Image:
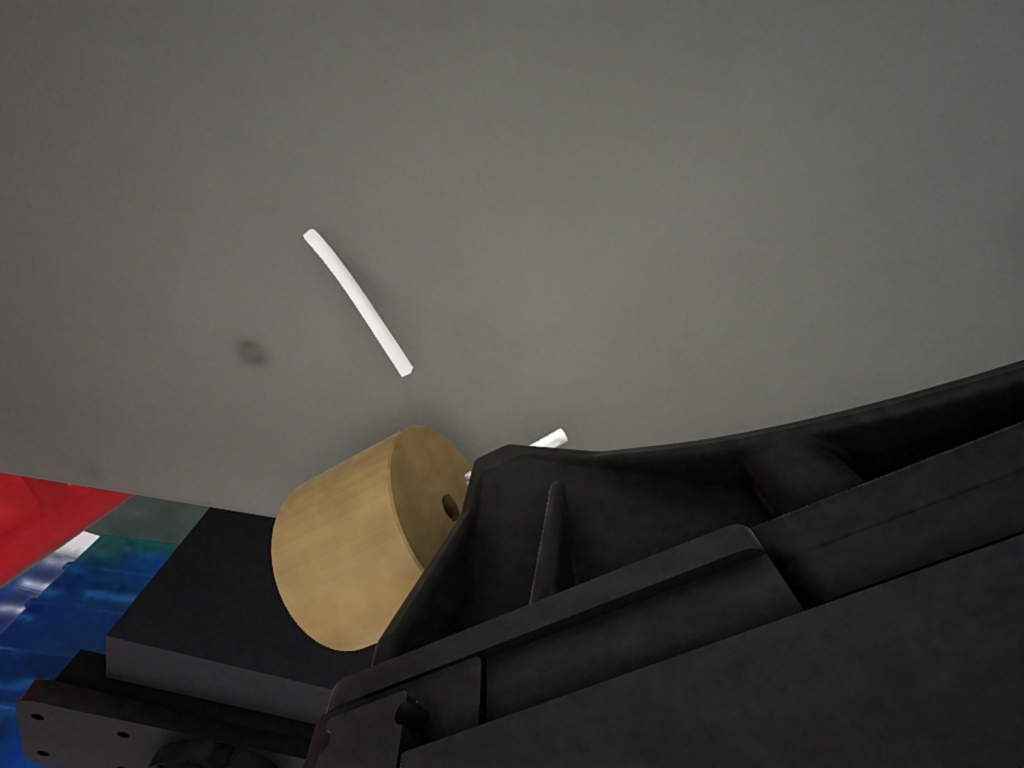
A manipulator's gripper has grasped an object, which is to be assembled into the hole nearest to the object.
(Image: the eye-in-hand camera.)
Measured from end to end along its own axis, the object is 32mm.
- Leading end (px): (467, 479)
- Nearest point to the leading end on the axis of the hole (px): (472, 497)
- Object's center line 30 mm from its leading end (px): (559, 437)
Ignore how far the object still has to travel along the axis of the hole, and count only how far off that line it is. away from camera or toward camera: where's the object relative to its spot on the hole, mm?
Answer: away from camera, 1.7 mm
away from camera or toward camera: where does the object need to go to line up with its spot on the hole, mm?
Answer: toward camera, 1.7 mm
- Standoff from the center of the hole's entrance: 7.5 mm
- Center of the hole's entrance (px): (450, 507)
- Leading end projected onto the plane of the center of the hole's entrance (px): (446, 490)
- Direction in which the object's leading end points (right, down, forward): [-0.87, 0.44, 0.23]
